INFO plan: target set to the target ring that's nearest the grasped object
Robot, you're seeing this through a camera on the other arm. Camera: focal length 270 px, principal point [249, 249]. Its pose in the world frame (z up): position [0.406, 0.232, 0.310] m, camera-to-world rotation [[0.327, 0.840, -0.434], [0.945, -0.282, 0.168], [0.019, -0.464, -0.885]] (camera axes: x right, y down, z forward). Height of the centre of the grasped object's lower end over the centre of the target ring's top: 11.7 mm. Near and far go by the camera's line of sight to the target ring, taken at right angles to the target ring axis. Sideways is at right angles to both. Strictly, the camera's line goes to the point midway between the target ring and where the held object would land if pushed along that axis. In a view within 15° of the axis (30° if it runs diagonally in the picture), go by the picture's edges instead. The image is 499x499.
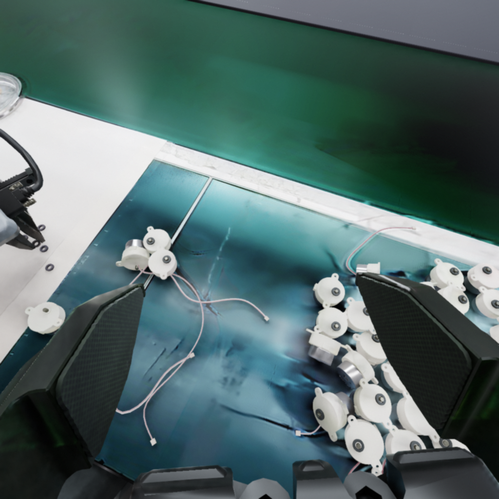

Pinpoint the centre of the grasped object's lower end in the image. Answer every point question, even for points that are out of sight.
[36, 244]
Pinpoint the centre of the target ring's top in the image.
[43, 248]
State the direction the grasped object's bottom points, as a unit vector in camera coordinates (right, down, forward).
[-0.09, 0.36, 0.93]
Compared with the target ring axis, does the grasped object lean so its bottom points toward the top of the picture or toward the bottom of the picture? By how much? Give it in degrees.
Hard to tell from this view: probably between 17 deg up and 22 deg down. A closer look or another angle would help.
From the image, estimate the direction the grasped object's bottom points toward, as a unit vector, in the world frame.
[-0.14, -0.03, -0.99]
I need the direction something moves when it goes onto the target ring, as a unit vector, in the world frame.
[0.00, 0.00, -1.00]
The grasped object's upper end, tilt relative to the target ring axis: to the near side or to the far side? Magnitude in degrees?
Unclear from this view: somewhere between 24 deg to the near side and 16 deg to the far side. A closer look or another angle would help.
